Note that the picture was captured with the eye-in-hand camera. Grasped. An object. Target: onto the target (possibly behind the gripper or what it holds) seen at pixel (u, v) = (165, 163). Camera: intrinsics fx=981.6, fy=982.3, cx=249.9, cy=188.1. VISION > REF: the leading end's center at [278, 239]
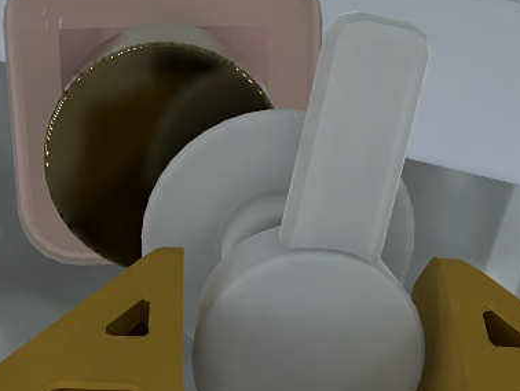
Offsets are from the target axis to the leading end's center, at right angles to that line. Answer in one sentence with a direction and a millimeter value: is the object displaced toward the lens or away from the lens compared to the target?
It is displaced 9.3 mm away from the lens.

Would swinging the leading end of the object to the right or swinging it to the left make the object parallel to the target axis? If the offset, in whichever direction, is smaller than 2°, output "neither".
neither

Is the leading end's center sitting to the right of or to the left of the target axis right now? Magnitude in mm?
Right, 16.4 mm

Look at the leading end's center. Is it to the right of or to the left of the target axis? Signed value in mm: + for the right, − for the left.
16.4

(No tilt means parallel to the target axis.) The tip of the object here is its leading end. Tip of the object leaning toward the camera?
Yes

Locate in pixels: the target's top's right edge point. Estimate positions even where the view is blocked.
[286, 147]

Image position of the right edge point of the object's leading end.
[413, 221]

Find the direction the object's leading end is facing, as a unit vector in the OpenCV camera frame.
[-0.07, -0.33, 0.94]

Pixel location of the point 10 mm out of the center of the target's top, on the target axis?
[164, 180]

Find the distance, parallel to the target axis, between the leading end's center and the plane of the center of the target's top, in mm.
18.5 mm

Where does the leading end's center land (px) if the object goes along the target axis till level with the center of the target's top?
[267, 202]

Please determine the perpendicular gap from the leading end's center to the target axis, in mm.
18.8 mm
